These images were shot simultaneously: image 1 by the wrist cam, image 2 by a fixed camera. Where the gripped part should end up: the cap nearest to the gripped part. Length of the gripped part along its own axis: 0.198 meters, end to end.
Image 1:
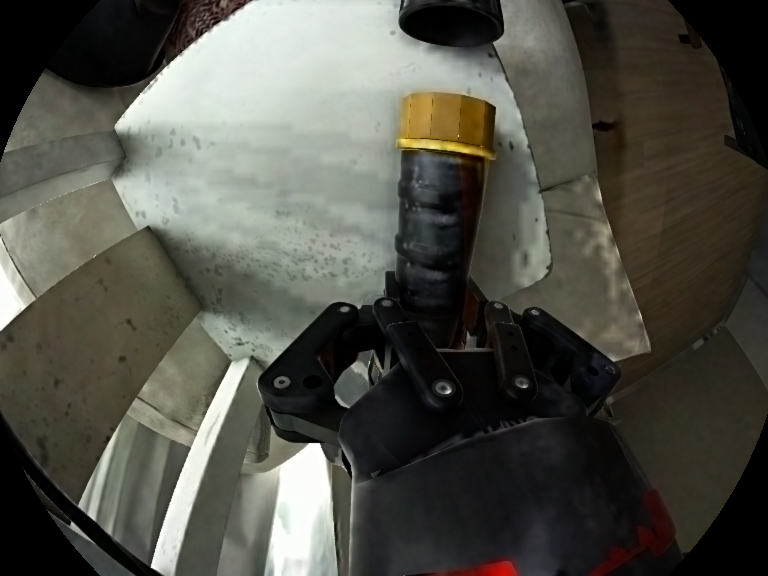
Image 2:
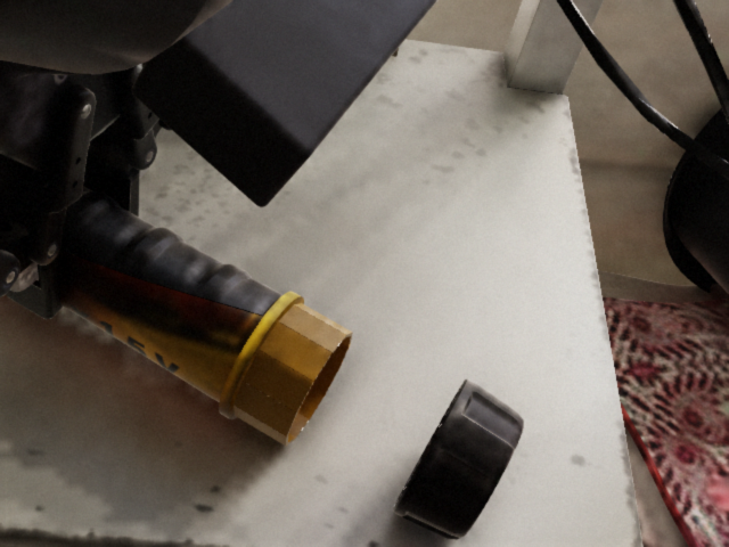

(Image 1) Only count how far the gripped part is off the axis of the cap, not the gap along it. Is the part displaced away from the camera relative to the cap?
Yes
